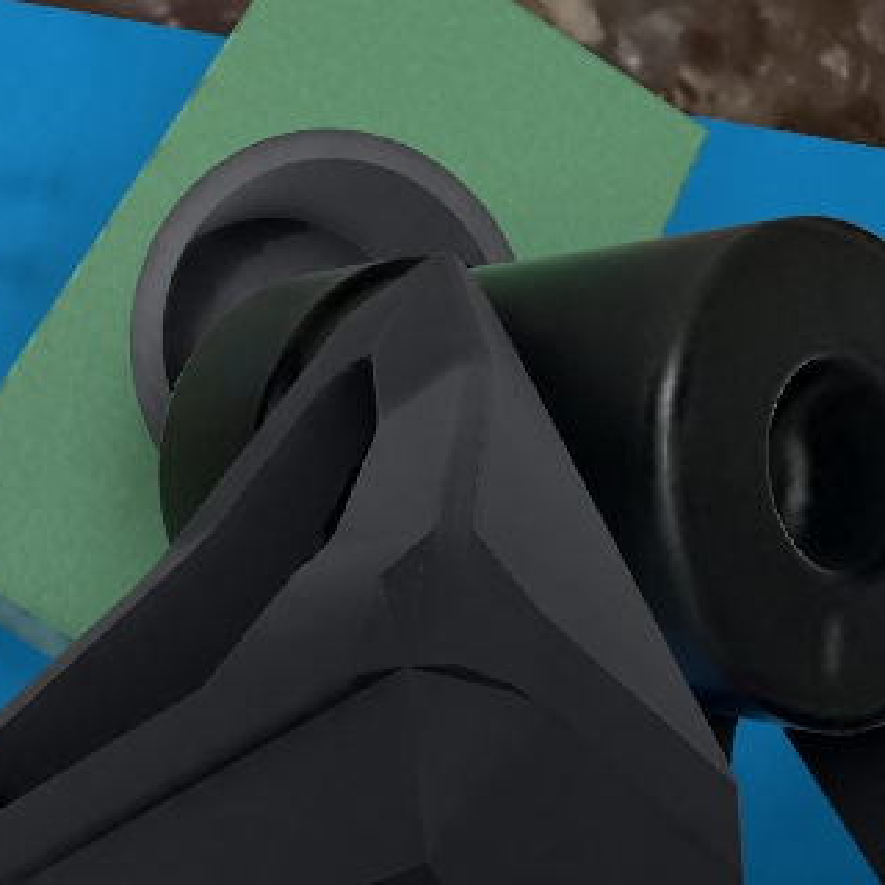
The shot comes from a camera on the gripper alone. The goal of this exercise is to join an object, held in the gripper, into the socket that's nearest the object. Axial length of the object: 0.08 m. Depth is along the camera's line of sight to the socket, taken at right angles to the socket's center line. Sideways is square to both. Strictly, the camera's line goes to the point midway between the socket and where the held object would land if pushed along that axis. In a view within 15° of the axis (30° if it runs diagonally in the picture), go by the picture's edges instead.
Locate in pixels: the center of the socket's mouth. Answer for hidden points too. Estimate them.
(339, 333)
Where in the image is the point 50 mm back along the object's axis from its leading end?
(596, 464)
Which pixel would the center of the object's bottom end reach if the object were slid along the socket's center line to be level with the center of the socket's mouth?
(306, 464)
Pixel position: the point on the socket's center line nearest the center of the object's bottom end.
(353, 324)
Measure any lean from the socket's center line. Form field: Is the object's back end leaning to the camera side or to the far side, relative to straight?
The back end leans 11° to the far side.
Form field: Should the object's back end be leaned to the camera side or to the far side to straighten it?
The back end should be leaned 11° to the camera side.
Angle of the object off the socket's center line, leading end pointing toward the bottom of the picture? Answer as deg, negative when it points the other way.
-12
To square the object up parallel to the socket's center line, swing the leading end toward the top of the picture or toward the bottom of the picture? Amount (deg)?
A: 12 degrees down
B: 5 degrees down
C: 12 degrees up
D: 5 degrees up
A
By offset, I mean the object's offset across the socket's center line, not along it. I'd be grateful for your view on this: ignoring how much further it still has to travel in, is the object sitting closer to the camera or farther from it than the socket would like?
closer
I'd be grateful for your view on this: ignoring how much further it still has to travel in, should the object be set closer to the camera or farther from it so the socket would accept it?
farther
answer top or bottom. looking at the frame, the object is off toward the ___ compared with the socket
bottom
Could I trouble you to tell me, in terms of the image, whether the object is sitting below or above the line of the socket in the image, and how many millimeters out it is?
Below, 12 mm
